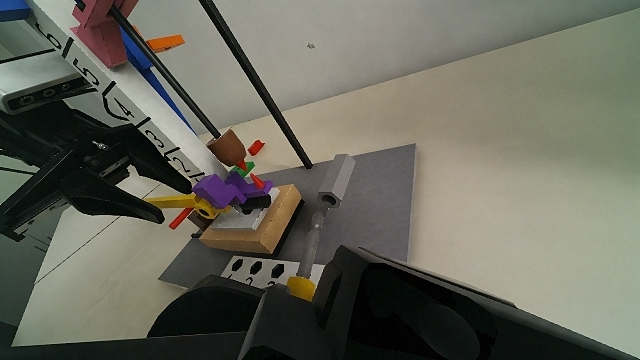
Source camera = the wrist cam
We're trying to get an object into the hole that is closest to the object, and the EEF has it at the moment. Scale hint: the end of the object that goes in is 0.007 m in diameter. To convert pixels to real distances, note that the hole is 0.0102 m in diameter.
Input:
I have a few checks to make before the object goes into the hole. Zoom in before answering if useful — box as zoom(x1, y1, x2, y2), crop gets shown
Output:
zoom(280, 180, 380, 280)
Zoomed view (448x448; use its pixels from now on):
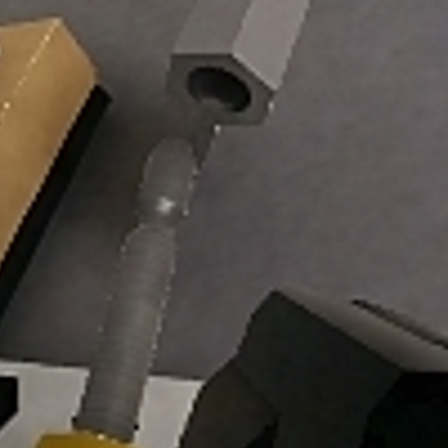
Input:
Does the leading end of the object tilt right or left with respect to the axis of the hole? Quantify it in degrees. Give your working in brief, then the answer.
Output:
Leading end at [176, 145]
30 mm back along its center line: [128, 336]
If it were straight, that would be at [96, 331]
The difference has a component of 30.6 px right
At about 8.09 px/mm, that's 30.6 / 8.09 = 3.8 mm
Its back end leans asin(3.8 / 30) = 7° that way, so its leading end points left
Answer: Left, 7 degrees
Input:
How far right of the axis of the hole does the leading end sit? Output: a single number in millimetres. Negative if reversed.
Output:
-2.4
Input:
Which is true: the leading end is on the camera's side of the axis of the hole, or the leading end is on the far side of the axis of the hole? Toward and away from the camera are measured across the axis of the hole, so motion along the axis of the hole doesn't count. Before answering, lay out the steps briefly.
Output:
Leading end at [176, 145], hole at [218, 90]
Gap along the axis ≈ 9.7 mm
Pushed straight in, it lands at [198, 95]
Its miss has a component of 12.7 px away from the camera
Scale that way ≈ 4.0 px/mm
Offset = 12.7 / 4.0 = 3.2 mm
Answer: Far side
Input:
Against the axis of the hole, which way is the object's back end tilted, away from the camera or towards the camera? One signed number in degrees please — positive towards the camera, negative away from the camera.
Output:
4
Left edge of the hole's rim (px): [186, 76]
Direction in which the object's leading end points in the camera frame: [0.20, -0.68, 0.70]
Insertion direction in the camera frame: [0.33, -0.68, 0.66]
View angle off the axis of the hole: 53 degrees
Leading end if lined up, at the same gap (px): [197, 140]
